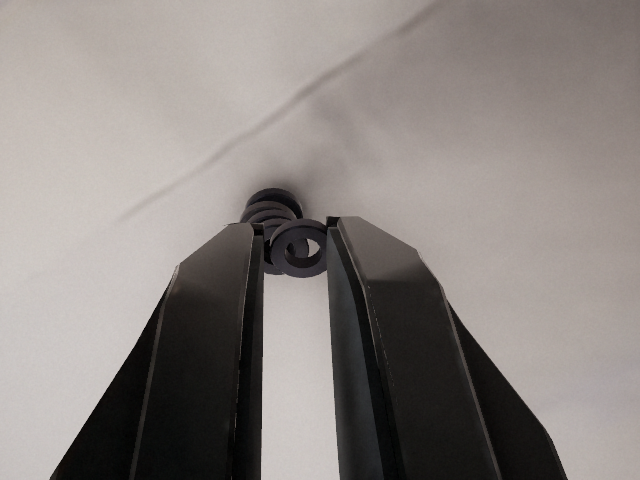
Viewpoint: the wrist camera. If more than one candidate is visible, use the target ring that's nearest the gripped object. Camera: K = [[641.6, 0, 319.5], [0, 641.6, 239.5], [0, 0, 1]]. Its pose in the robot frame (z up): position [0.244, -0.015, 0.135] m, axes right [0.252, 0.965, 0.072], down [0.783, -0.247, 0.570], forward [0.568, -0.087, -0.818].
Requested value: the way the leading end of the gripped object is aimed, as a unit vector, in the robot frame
[-0.03, 0.03, -1.00]
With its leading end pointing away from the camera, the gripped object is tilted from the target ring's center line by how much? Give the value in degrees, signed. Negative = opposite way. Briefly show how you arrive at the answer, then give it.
Leading end at (302, 244)
10 mm back along its center line: (304, 290)
If it were straight, that would be at (306, 288)
The difference has a component of 2.0 px away from the camera
At about 5.93 px/mm, that's 2.0 / 5.93 = 0.3 mm
Its back end leans asin(0.3 / 10) = 2° that way, so its leading end points toward the camera
Answer: -2
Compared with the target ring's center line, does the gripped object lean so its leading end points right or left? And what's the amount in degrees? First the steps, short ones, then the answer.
Leading end at (302, 244)
10 mm back along its center line: (304, 290)
If it were straight, that would be at (306, 288)
The difference has a component of 2.0 px left
At about 7.64 px/mm, that's 2.0 / 7.64 = 0.3 mm
Its back end leans asin(0.3 / 10) = 2° that way, so its leading end points right
Answer: right, 2°
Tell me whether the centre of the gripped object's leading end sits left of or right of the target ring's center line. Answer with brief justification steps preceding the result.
Leading end at (302, 244), target ring at (278, 251)
Gap along the axis ≈ 3.3 mm
Pushed straight on, it lands at (301, 231)
Its miss has a component of 24.7 px right
Scale that way ≈ 6.72 px/mm
Offset = 24.7 / 6.72 = 3.7 mm
Answer: right
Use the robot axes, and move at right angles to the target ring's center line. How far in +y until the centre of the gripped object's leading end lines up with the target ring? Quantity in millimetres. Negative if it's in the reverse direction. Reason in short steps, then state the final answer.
Move right ≈ -3.7 mm, along [0.23, 0.97, 0.00]
Move away from the camera ≈ 3.4 mm, along [0.97, -0.23, 0.00]
y: -3.7 × 0.97 + 3.4 × -0.23 = -4.4 mm
Answer: -4.4
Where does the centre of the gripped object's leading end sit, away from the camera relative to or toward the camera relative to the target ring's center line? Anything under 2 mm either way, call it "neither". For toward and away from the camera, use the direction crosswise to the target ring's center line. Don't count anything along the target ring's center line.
toward
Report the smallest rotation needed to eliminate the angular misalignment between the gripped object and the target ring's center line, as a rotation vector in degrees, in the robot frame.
[-2, -2, 0]
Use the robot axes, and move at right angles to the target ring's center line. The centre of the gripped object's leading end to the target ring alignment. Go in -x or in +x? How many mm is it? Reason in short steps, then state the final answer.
Move right ≈ -3.7 mm, along [0.23, 0.97, 0.00]
Move away from the camera ≈ 3.4 mm, along [0.97, -0.23, 0.00]
x: -3.7 × 0.23 + 3.4 × 0.97 = 2.4 mm
Answer: +x, 2.4 mm
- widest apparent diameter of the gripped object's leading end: 66 px
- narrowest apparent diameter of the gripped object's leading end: 53 px
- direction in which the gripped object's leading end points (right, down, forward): [-0.05, -0.60, 0.80]
